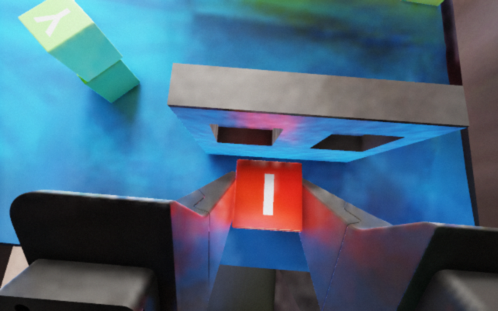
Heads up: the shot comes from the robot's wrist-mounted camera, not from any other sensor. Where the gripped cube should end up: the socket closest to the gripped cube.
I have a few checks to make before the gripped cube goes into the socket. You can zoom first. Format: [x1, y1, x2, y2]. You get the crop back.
[180, 90, 390, 300]
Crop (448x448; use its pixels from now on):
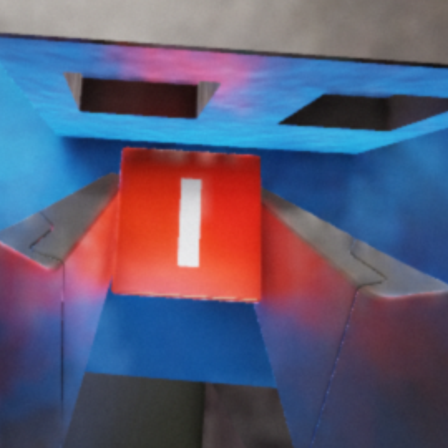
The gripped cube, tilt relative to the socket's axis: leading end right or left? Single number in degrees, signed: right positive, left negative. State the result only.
0
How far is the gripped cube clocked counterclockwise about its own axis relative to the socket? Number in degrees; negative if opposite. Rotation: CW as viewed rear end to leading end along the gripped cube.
2
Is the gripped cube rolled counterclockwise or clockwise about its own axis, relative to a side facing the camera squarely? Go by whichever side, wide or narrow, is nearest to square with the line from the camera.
clockwise
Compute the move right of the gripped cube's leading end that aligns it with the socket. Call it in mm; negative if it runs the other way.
-11.9
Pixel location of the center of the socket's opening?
(140,99)
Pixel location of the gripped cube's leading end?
(184,162)
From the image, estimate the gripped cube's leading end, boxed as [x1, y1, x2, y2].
[121, 146, 262, 175]
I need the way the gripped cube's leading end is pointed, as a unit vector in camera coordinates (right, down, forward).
[0.06, -0.97, 0.23]
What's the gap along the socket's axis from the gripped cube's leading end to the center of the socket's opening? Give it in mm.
15.5 mm
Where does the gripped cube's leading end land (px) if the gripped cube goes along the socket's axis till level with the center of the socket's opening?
(187,101)
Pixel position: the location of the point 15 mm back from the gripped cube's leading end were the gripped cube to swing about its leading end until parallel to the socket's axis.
(182,224)
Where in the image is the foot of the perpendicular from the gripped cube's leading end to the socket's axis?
(136,160)
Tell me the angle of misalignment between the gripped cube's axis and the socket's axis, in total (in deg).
2
